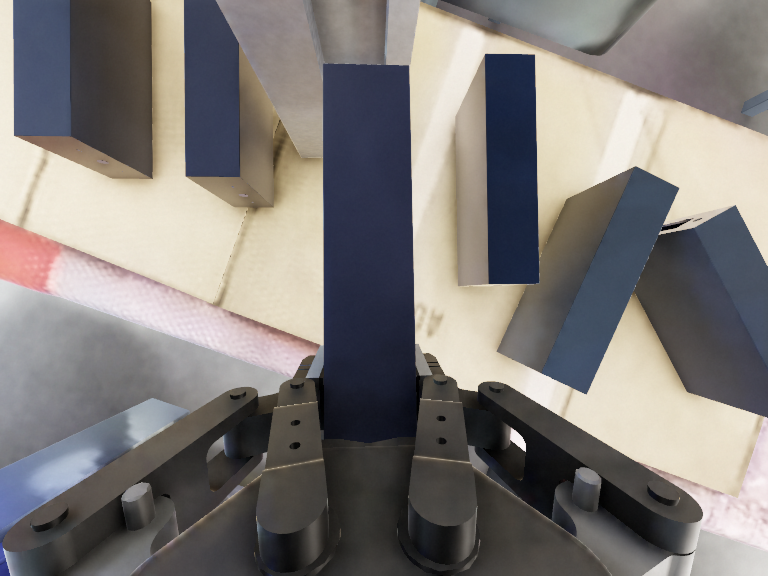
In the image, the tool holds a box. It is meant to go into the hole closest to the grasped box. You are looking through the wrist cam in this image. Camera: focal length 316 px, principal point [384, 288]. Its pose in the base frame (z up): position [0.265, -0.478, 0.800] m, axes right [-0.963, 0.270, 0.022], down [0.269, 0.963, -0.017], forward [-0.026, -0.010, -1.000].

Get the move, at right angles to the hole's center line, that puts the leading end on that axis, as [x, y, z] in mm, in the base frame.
[7.0, -1.8, -0.1]

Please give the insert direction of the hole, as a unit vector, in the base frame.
[-0.25, -0.97, 0.00]

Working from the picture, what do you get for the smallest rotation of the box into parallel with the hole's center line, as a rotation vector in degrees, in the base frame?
[-3, 1, 0]

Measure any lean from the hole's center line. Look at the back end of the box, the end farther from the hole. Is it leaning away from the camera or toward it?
Toward it

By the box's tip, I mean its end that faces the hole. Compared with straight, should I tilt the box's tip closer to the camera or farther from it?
Closer to the camera.
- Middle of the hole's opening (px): [351, 57]
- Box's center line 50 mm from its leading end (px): [368, 216]
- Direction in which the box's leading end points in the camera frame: [-0.02, -1.00, 0.06]
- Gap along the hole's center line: 33.1 mm
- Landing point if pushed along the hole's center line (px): [365, 57]
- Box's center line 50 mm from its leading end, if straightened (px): [368, 217]
